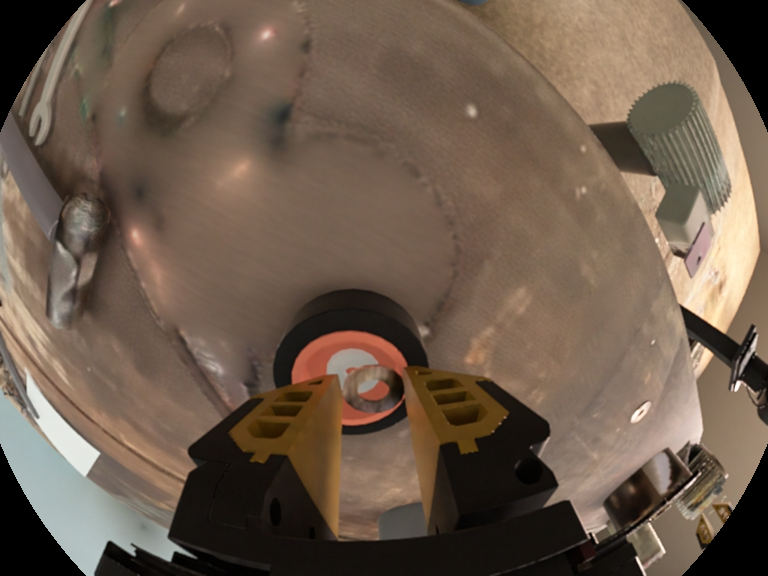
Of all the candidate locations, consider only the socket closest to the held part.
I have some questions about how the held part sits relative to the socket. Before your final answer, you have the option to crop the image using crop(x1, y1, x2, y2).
crop(270, 290, 520, 540)
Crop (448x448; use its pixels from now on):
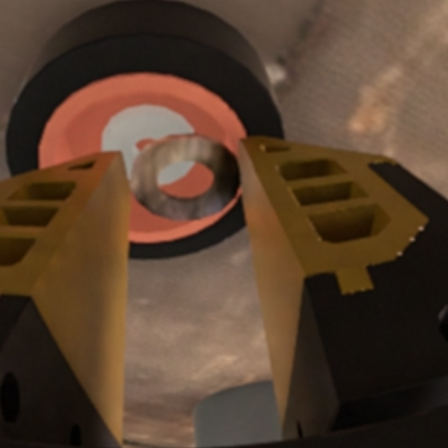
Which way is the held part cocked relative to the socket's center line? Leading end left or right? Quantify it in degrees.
1 degree right
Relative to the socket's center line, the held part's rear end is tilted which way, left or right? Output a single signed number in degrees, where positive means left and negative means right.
1
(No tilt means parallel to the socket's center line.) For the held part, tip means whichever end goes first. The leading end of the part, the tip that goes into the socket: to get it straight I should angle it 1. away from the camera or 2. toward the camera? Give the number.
2
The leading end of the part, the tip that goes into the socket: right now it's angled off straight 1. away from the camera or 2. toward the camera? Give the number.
1
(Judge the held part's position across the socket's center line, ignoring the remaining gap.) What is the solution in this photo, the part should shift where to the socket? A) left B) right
A
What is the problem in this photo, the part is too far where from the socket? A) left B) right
B
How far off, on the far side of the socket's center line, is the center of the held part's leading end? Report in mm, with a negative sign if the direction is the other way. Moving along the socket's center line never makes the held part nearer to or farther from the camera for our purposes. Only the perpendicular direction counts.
0.7
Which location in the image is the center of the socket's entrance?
(144, 170)
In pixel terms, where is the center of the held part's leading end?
(185, 177)
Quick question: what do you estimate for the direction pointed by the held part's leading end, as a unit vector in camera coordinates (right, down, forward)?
[-0.04, -0.34, 0.94]
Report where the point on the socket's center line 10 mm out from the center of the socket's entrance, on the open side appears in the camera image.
(143, 200)
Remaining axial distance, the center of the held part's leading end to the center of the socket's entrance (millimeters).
1.4 mm
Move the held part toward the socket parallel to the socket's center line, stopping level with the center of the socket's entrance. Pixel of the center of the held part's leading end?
(185, 173)
